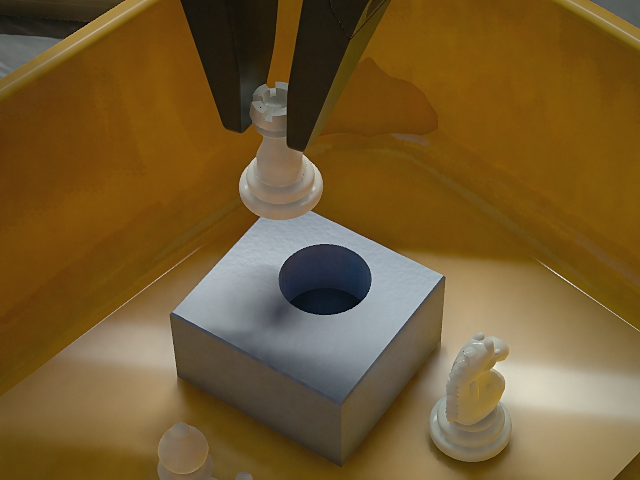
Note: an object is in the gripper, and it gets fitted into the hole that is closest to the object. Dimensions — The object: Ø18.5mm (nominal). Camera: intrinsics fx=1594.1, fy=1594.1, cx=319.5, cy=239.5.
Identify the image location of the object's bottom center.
[281, 191]
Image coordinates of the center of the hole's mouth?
[325, 278]
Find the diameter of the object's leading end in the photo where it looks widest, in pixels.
83 px
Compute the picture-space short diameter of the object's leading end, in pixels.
60 px
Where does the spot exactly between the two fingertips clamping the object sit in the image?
[278, 131]
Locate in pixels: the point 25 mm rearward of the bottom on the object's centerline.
[277, 109]
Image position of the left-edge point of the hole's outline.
[278, 280]
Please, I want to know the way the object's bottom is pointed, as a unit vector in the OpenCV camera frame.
[0.02, 0.66, 0.75]
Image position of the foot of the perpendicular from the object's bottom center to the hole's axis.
[324, 223]
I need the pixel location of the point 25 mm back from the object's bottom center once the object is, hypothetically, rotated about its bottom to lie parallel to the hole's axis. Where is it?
[277, 109]
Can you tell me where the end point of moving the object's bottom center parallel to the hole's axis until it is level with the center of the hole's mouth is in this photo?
[283, 247]
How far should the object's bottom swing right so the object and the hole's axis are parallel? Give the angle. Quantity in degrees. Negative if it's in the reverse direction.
0
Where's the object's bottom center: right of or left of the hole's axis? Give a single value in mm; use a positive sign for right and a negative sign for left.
-9.3
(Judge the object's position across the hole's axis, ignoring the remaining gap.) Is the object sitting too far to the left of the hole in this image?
Yes
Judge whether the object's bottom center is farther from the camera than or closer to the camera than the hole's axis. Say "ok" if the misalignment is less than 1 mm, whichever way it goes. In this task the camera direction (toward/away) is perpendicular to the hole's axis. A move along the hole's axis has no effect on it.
Farther
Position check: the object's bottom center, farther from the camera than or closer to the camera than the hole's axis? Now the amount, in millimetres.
Farther, 9.7 mm
